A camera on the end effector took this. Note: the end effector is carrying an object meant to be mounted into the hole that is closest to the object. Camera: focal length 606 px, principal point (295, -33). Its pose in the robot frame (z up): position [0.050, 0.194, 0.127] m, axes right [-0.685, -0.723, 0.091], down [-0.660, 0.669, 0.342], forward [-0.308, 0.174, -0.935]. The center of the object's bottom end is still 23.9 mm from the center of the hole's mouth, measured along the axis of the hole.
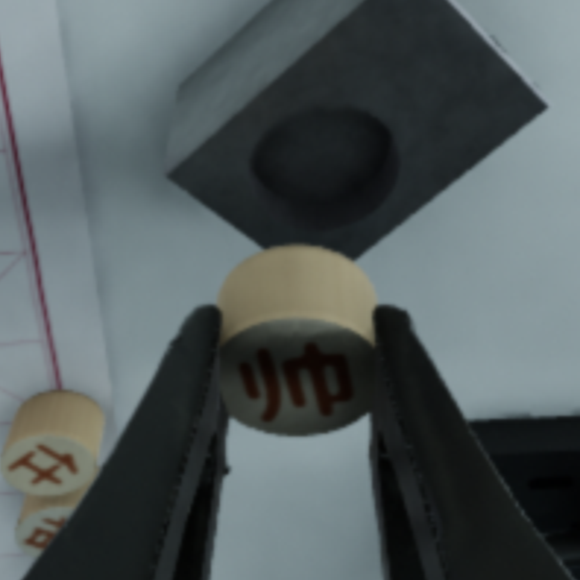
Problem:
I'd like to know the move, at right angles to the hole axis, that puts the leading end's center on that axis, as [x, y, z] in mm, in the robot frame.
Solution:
[-1.4, -9.1, 0.0]

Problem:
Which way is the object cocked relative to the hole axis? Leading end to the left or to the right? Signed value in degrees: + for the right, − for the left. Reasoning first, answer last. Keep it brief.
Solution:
Leading end at (296, 300)
10 mm back along its center line: (297, 364)
If it were straight, that would be at (303, 362)
The difference has a component of 6.7 px to the left
At about 7.15 px/mm, that's 6.7 / 7.15 = 0.9 mm
Its back end leans asin(0.9 / 10) = 5° that way, so its leading end points to the right
Answer: 5

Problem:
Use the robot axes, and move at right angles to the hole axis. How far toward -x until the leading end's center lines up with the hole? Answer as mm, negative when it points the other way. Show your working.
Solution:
Move to the right ≈ 8.2 mm, along [-0.59, -0.81, 0.00]
Move further from the camera ≈ -4.2 mm, along [-0.81, 0.59, 0.00]
x: 8.2 × -0.59 + -4.2 × -0.81 = -1.4 mm
Answer: 1.4

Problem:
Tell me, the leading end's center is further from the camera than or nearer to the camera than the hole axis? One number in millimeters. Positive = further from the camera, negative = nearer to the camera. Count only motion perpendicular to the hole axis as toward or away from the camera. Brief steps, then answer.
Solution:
Leading end at (296, 300), hole at (324, 170)
Gap along the axis ≈ 23.9 mm
Pushed straight in, it lands at (285, 194)
Its miss has a component of 17.7 px further from the camera
Scale that way ≈ 4.24 px/mm
Offset = 17.7 / 4.24 = 4.2 mm
Answer: 4.2

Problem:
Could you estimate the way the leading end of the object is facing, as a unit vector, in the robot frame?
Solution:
[-0.03, -0.09, -1.00]

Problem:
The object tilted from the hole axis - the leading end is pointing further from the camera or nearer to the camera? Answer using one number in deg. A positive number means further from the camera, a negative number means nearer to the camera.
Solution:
-2

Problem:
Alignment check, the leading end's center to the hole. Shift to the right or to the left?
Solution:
Right

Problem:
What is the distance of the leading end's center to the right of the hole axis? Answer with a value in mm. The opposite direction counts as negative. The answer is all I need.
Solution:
-8.2

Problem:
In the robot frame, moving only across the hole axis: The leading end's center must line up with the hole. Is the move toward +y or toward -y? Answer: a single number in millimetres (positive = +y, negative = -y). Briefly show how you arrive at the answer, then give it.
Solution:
Move to the right ≈ 8.2 mm, along [-0.59, -0.81, 0.00]
Move further from the camera ≈ -4.2 mm, along [-0.81, 0.59, 0.00]
y: 8.2 × -0.81 + -4.2 × 0.59 = -9.1 mm
Answer: -9.1

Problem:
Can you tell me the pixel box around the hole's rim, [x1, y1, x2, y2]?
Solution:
[248, 104, 399, 230]

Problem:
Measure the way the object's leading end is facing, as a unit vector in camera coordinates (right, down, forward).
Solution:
[0.00, -0.38, 0.92]

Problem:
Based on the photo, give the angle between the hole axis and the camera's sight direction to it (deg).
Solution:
39

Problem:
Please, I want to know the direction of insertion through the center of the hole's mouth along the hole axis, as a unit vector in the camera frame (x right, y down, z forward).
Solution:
[-0.09, -0.34, 0.94]

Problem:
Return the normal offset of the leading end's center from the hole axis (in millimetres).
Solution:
9.2
